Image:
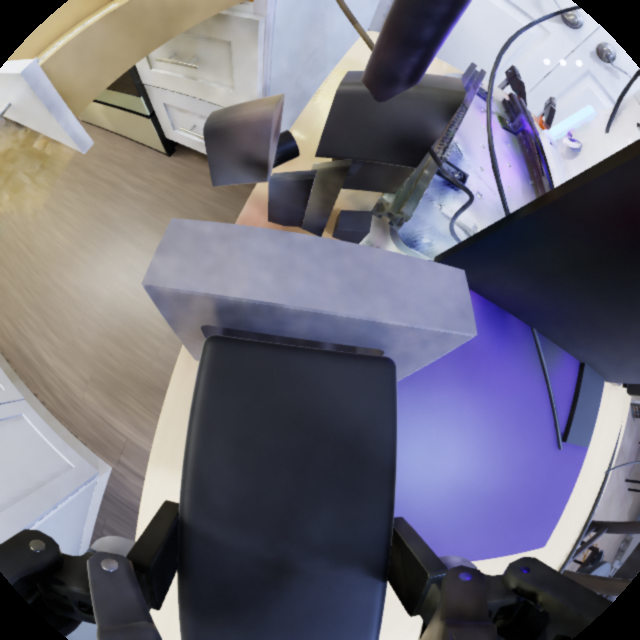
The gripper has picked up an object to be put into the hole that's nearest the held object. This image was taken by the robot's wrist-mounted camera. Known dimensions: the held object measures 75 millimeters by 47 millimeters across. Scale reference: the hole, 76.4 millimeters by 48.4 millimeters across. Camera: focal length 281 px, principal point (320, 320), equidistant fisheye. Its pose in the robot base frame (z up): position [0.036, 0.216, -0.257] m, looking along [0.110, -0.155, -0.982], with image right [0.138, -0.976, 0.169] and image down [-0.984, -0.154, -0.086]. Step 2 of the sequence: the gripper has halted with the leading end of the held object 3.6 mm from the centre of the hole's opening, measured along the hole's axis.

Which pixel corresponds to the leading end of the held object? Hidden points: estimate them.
(297, 361)
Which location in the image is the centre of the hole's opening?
(289, 357)
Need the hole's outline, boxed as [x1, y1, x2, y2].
[198, 323, 388, 378]
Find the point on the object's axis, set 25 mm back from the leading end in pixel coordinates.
(292, 418)
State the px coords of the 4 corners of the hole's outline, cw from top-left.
(198, 323), (388, 350), (353, 378), (217, 359)
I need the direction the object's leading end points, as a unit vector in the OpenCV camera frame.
[0.06, -0.89, 0.44]
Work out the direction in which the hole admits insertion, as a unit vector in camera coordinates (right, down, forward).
[0.07, -0.90, 0.44]
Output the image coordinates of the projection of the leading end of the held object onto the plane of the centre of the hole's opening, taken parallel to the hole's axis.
(298, 353)
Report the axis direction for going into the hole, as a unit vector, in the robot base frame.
[0.94, 0.00, -0.34]
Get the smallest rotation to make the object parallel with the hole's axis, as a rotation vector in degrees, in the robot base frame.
[0, 0, 0]
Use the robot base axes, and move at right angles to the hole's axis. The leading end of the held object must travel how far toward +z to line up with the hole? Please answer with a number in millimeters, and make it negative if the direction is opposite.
-5.8
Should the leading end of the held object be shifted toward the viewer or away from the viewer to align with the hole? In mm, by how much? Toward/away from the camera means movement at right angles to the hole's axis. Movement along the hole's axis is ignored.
5.8 mm away
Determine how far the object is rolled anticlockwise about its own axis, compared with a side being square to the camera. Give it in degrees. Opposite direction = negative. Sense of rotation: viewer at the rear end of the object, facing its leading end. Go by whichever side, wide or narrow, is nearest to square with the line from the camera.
-4.4
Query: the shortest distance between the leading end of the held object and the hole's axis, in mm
7.0
